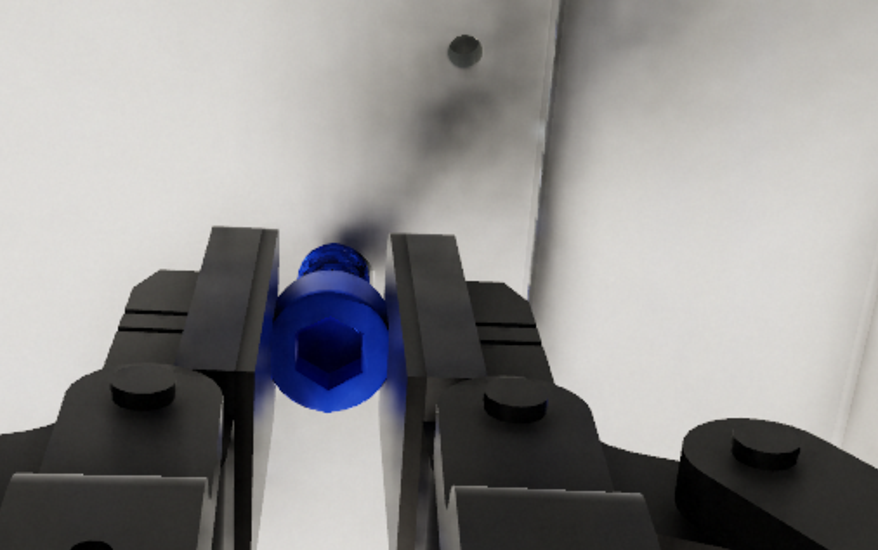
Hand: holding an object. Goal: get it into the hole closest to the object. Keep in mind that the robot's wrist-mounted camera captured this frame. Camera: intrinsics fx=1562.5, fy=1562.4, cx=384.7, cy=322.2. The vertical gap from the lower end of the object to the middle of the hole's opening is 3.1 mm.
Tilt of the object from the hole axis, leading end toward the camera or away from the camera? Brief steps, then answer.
Leading end at (333, 276)
20 mm back along its center line: (330, 328)
If it were straight, that would be at (328, 367)
The difference has a component of 37.0 px toward the camera
At about 8.17 px/mm, that's 37.0 / 8.17 = 4.5 mm
Its back end leans asin(4.5 / 20) = 13° that way, so its leading end points away from the camera
So: away

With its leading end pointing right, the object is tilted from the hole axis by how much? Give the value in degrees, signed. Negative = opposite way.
0

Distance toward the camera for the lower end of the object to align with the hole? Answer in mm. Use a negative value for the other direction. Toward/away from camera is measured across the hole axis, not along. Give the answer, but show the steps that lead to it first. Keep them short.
Leading end at (333, 276), hole at (336, 280)
Gap along the axis ≈ 3.1 mm
Pushed straight in, it lands at (334, 263)
Its miss has a component of 16.5 px toward the camera
Scale that way ≈ 7.43 px/mm
Offset = 16.5 / 7.43 = 2.2 mm
So: -2.2

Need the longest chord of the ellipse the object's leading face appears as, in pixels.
72 px

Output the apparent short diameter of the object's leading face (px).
68 px

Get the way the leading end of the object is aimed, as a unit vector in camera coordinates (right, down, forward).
[-0.01, -0.30, 0.95]
